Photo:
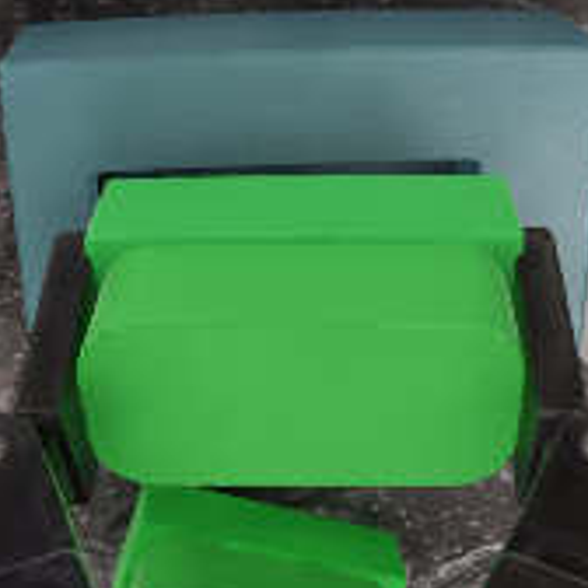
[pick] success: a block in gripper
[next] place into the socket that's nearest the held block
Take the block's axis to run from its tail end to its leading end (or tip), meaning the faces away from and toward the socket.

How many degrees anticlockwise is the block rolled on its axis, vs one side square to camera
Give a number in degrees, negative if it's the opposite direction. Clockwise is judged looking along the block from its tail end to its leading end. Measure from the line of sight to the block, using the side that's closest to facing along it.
3

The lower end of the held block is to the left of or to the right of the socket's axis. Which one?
Right

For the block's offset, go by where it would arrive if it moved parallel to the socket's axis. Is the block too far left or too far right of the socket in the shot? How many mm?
Right, 3.2 mm

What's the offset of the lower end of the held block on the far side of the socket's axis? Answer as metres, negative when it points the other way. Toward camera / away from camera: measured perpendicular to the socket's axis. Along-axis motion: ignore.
-0.0040

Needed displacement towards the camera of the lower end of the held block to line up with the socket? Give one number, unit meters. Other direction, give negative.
-0.0040

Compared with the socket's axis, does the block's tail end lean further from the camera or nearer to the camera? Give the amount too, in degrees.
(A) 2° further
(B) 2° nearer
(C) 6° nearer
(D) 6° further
D

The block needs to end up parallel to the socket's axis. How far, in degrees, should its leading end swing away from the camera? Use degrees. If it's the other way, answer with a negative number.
6

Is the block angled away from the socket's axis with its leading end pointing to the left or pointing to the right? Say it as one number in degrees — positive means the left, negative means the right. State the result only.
-8

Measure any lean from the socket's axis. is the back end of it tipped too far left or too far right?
left
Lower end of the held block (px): (307, 260)
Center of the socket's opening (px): (287, 260)
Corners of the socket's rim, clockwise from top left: (85, 173), (481, 158), (469, 341), (102, 358)
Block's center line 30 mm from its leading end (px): (302, 372)
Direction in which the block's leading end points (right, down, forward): [0.08, -0.57, 0.82]
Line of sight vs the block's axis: 31°
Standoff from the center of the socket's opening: 0.0109 m
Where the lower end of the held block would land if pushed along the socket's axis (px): (301, 235)
